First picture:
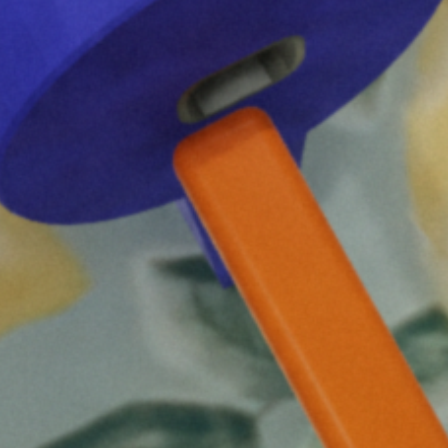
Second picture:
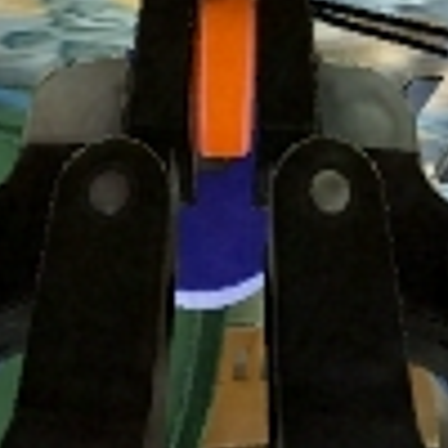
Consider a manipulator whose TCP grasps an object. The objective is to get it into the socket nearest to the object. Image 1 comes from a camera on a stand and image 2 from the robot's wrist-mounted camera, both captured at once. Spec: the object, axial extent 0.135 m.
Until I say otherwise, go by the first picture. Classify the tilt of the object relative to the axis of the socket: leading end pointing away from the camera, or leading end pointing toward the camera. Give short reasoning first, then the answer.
If it were straight, the object would be seen about 69° from end-on
It's seen about 79° from end-on
Its back end leans 79 - 69 = 10° away from the camera, so its leading end points toward the camera
Answer: Toward
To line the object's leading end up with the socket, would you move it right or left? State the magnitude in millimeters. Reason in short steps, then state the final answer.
Leading end at [212, 125], socket at [242, 79]
Gap along the axis ≈ 3.0 mm
Pushed straight in, it lands at [198, 102]
Its miss has a component of 49.0 px left
Scale that way ≈ 9.62 px/mm
Offset = 49.0 / 9.62 = 5.1 mm
Answer: 5.1 mm right
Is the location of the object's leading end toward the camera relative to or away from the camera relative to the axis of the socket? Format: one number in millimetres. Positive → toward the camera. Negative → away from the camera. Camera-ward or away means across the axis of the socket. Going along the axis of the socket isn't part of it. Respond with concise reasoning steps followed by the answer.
Leading end at [212, 125], socket at [242, 79]
Gap along the axis ≈ 3.0 mm
Pushed straight in, it lands at [198, 102]
Its miss has a component of 2.7 px toward the camera
Scale that way ≈ 3.53 px/mm
Offset = 2.7 / 3.53 = 0.8 mm
Answer: 0.8
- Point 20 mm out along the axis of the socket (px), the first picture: [336, 237]
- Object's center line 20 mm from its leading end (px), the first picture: [305, 295]
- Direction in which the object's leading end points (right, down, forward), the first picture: [-0.51, -0.84, 0.18]
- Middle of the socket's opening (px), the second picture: [200, 147]
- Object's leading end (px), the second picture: [224, 144]
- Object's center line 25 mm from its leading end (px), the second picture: [225, 93]
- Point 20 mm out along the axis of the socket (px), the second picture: [198, 125]
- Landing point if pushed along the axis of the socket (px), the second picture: [224, 147]
